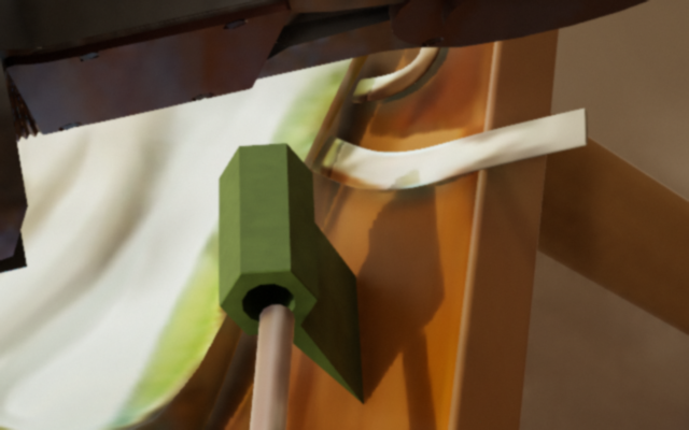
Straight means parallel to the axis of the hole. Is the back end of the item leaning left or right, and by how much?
Left, 4.4°
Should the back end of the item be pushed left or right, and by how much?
Right, 4.4°
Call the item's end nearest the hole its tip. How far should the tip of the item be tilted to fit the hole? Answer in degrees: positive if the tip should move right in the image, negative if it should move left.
-4.4°
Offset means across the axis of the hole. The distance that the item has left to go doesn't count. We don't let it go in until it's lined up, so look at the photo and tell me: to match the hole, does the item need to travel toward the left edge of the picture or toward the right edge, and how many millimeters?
Toward the left edge, 2.2 mm
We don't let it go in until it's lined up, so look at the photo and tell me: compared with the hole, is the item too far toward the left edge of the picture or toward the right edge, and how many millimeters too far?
Toward the right edge, 2.2 mm
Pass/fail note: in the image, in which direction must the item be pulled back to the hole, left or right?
Left
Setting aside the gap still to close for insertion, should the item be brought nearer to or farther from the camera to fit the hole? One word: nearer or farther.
nearer
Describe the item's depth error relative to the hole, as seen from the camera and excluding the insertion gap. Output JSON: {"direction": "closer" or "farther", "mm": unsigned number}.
{"direction": "farther", "mm": 0.7}
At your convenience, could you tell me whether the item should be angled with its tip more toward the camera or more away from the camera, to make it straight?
Toward
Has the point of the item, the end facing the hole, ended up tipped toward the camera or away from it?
Away from it
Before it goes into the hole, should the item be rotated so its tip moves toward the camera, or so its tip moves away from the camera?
It should be rotated so its tip moves toward the camera.
